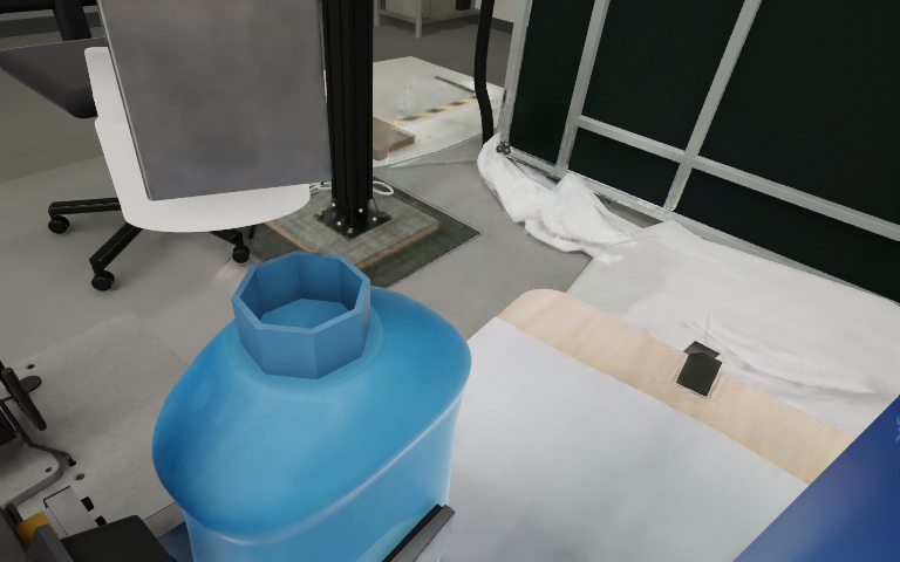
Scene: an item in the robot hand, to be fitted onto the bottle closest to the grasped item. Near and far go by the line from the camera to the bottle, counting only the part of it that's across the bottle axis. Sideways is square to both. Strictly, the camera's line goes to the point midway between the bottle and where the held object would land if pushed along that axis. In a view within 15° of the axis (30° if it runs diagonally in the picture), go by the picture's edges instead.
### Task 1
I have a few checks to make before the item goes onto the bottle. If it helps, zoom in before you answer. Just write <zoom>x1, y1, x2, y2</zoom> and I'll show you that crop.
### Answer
<zoom>10, 50, 460, 500</zoom>
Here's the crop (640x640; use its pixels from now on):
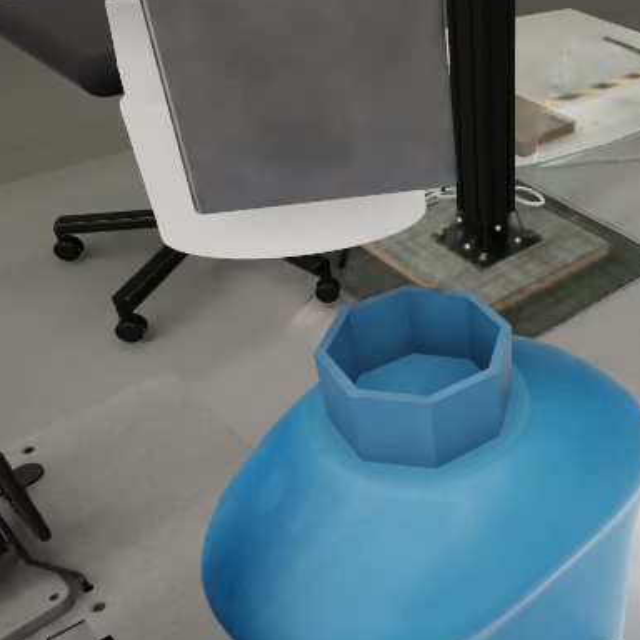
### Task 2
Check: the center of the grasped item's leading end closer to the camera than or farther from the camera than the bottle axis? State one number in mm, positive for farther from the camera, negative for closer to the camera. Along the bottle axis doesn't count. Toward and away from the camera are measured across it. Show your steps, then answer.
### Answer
Lower end at (300, 216), bottle at (416, 338)
Gap along the axis ≈ 15.8 mm
Pushed straight on, it lands at (320, 313)
Its miss has a component of 37.9 px farther from the camera
Scale that way ≈ 4.32 px/mm
Offset = 37.9 / 4.32 = 8.8 mm
So: 8.8
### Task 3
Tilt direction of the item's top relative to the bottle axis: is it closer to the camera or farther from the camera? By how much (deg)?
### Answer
13 degrees farther
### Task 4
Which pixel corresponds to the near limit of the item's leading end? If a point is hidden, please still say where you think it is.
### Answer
(298, 255)
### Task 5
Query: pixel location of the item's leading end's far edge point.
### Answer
(302, 186)
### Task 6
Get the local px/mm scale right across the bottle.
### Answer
7.4
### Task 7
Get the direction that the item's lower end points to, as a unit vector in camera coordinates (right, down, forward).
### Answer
[0.00, 0.90, 0.43]
